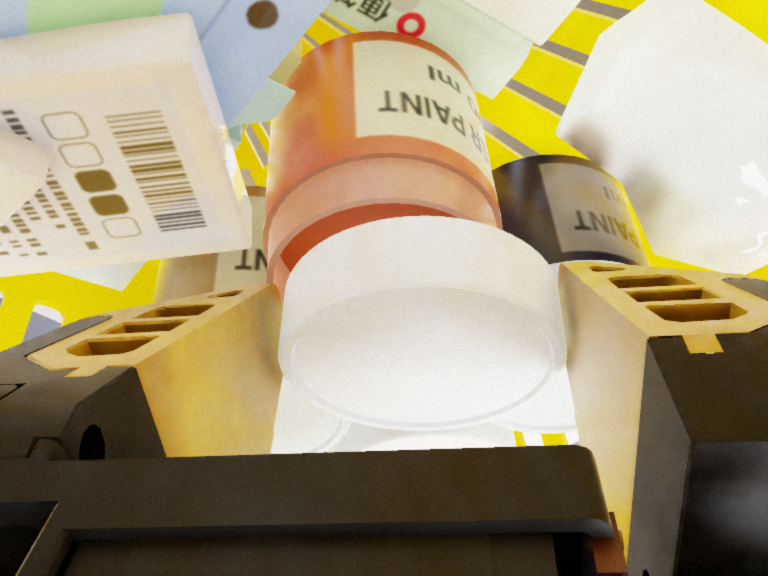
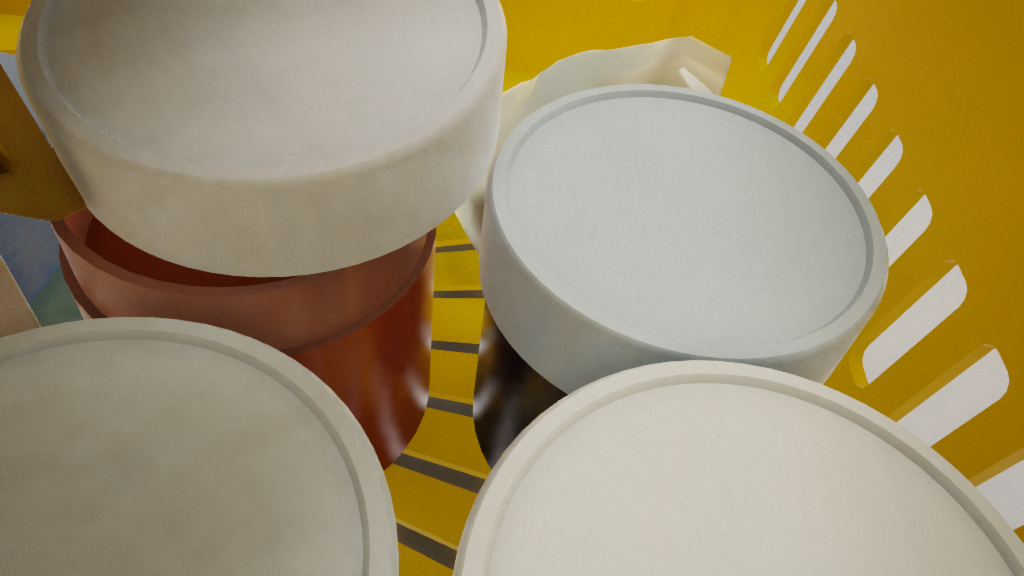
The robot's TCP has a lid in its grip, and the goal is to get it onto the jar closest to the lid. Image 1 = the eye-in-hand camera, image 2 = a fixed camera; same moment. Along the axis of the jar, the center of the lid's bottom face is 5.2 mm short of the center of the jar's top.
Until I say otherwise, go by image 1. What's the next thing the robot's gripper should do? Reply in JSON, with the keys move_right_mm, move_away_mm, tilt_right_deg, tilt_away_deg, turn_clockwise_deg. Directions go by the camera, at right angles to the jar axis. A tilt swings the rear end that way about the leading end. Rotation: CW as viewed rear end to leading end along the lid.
{"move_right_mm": -6.6, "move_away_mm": -1.2, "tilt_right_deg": 4, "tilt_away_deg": -3, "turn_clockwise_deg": 0}
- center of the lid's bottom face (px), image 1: [420, 304]
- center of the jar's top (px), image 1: [385, 283]
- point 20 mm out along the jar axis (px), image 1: [391, 365]
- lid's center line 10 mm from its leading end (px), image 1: [421, 346]
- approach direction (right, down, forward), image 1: [-0.05, -0.77, 0.64]
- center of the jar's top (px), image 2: [245, 156]
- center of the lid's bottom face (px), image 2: [290, 112]
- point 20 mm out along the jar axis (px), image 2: [219, 18]
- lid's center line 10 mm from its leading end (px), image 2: [279, 48]
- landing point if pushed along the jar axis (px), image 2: [294, 144]
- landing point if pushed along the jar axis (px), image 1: [418, 284]

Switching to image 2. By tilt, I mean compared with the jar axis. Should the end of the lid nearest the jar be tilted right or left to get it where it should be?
left
